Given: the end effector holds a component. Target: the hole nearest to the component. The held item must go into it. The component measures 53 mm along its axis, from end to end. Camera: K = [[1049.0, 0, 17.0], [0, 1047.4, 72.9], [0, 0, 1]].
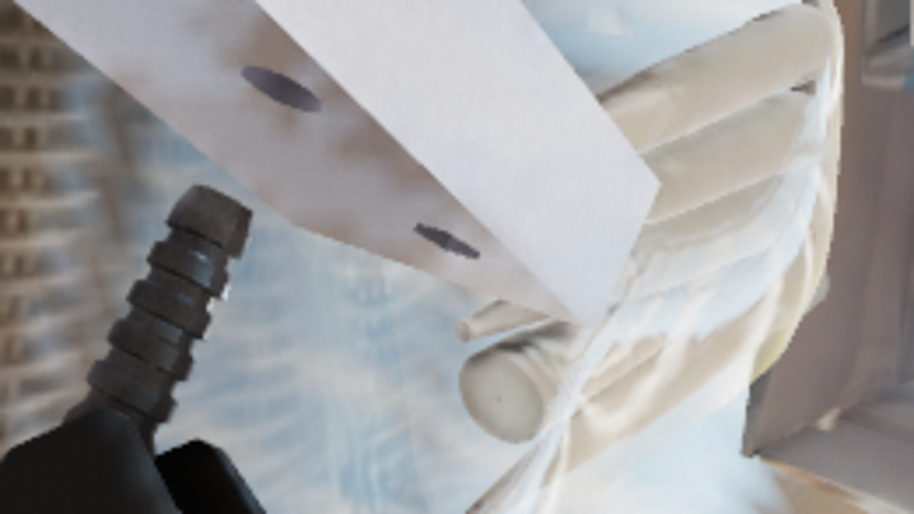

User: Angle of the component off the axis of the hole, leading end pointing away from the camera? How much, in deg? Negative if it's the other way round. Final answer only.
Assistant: +1

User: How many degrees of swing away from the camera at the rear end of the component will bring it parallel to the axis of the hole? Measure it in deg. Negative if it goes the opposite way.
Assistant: +1

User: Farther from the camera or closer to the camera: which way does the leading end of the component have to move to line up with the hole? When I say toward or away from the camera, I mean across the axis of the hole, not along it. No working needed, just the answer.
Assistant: Farther

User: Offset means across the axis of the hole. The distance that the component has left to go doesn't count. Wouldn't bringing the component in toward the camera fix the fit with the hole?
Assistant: No

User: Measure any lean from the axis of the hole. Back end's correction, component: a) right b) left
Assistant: b
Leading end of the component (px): (223, 197)
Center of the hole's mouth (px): (281, 89)
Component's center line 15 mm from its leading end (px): (163, 325)
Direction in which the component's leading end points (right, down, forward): [0.46, -0.86, 0.21]
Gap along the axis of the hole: 14.2 mm
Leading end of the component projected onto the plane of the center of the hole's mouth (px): (284, 84)
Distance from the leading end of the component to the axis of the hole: 2.1 mm
